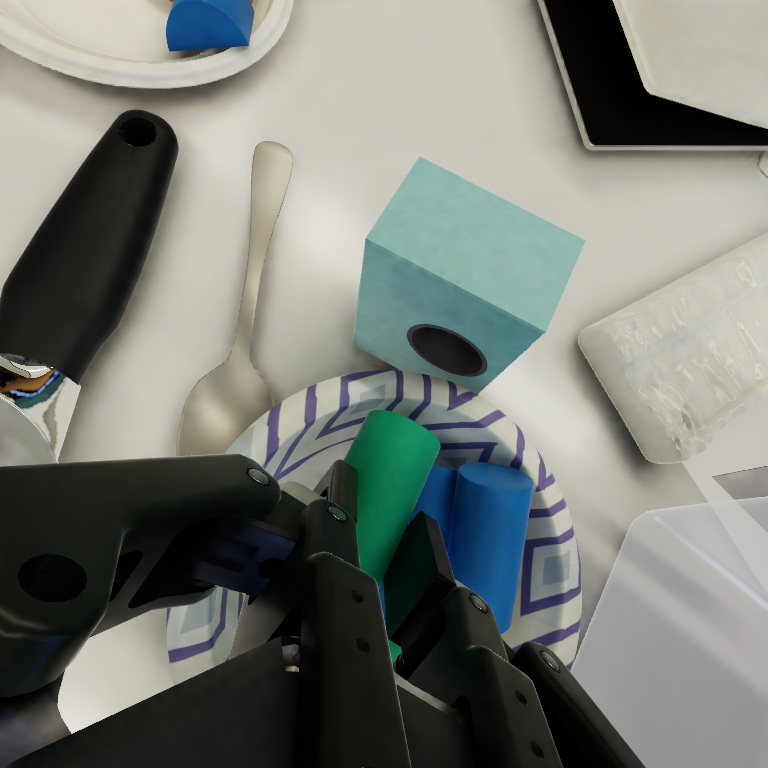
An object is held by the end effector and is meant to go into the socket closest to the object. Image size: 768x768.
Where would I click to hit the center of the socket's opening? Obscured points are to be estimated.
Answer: [446, 351]
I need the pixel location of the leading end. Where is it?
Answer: [403, 430]
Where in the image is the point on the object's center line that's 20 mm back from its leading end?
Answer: [379, 481]
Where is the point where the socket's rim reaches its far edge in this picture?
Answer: [438, 365]
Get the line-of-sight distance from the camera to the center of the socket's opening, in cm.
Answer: 17.3 cm
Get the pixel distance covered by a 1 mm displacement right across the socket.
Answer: 2.6
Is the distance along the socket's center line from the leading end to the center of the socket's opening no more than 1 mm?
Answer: no
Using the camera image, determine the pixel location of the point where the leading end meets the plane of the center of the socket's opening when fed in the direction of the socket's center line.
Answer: [445, 351]
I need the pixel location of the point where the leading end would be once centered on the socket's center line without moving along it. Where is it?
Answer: [405, 431]
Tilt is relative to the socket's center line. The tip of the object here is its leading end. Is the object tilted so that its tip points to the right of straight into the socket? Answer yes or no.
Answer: no
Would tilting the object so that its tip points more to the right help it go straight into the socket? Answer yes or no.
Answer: yes
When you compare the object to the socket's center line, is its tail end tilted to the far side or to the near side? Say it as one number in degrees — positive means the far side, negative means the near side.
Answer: -3
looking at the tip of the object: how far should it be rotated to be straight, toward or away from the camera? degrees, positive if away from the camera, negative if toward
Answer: -3°
